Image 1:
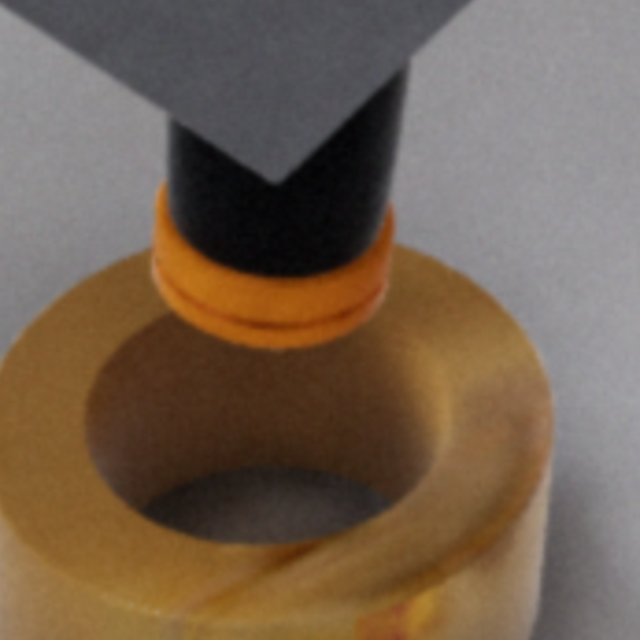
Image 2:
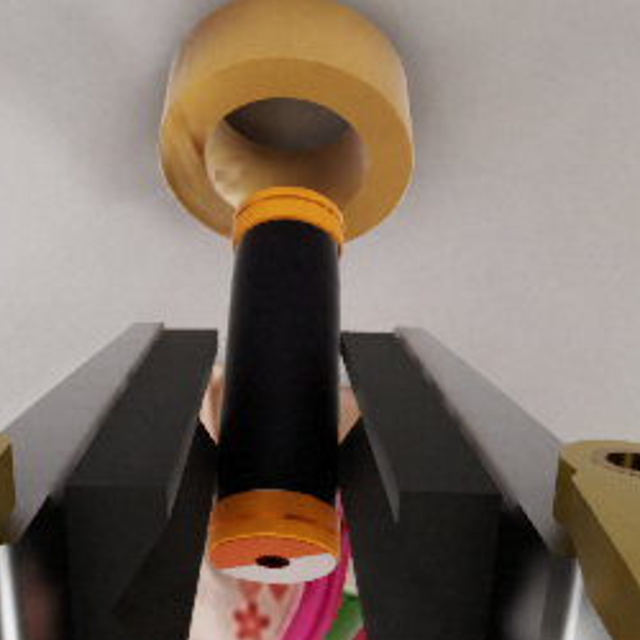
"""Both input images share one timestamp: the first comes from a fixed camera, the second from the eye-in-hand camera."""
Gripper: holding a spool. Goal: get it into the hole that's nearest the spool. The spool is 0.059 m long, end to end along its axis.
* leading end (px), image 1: (269, 272)
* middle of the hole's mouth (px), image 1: (267, 412)
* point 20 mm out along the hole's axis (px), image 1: (265, 219)
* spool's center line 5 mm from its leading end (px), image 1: (274, 221)
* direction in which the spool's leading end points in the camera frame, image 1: [-0.10, 0.71, 0.70]
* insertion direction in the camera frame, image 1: [-0.02, 0.70, 0.72]
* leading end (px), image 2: (288, 221)
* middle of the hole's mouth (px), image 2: (286, 162)
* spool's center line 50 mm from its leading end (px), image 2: (275, 503)
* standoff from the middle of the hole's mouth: 14.1 mm
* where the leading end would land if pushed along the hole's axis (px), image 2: (290, 165)
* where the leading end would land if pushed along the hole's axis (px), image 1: (270, 405)
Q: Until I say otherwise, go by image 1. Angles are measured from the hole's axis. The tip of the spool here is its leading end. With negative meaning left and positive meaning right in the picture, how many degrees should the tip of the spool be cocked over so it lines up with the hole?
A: 4°
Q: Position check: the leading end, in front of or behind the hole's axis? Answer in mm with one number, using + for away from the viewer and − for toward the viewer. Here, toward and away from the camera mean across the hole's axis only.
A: +0.8
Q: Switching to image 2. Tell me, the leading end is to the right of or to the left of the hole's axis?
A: right
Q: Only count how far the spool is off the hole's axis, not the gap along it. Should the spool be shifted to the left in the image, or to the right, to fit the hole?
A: It should be shifted to the left.
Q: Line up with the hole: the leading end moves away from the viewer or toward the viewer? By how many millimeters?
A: toward, 0.5 mm
